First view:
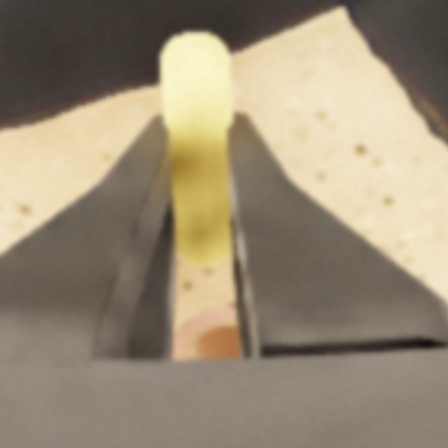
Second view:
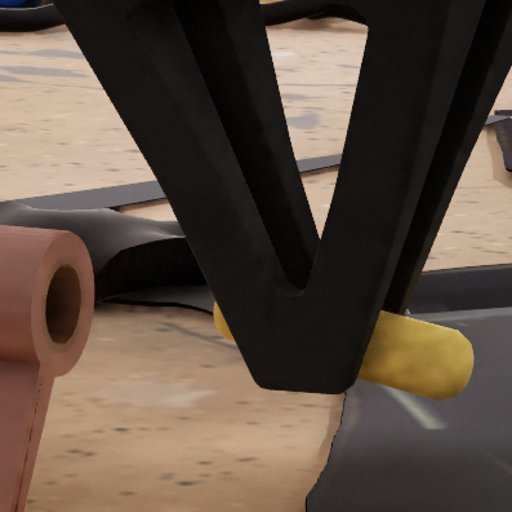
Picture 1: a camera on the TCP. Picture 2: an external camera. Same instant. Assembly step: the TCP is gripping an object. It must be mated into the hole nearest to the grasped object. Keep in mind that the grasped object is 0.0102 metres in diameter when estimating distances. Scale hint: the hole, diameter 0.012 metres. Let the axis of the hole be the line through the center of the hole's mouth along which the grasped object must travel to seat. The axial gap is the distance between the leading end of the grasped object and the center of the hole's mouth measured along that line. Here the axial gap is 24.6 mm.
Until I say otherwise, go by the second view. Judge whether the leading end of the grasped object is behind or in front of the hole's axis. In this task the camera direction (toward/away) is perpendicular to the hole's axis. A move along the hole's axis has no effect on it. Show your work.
The second view: leading end at (220, 304), hole at (63, 304)
The first view: leading end at (206, 258), hole at (227, 350)
Let g be the gap along the axis, d the offset away from the second view's camera, and s the offset downward in the second view
s ≈ -2.2 mm
In the second view it looks 23.0 mm out along the axis: 0.9 g + 0.43 d = 23.0
In the first view it looks -2.4 mm across the axis (right is positive): -0.96 d + 0.29 s = -2.4
Solving: g = 24.7 mm, d = 1.8 mm
=> behind
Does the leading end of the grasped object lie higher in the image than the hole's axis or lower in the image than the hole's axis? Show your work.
Leading end at (220, 304), hole at (63, 304)
Gap along the axis ≈ 24.6 mm
Pushed straight in, it lands at (69, 290)
Its miss has a component of 14.7 px toward the top of the picture
Scale that way ≈ 6.69 px/mm
Offset = 14.7 / 6.69 = 2.2 mm
=> higher
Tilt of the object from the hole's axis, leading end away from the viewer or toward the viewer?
toward
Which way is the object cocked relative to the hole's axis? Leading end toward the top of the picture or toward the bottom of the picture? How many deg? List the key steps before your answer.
Leading end at (220, 304)
30 mm back along its center line: (408, 354)
If it were straight, that would be at (411, 321)
The difference has a component of 33.1 px toward the bottom of the picture
At about 6.95 px/mm, that's 33.1 / 6.95 = 4.8 mm
Its back end leans asin(4.8 / 30) = 9° that way, so its leading end points toward the top of the picture
=> 9° up
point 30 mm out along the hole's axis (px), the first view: (219, 226)
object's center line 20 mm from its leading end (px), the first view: (200, 151)
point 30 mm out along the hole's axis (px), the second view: (247, 321)
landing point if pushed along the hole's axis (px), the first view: (214, 357)
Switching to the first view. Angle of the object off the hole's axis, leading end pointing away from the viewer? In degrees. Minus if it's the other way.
-9
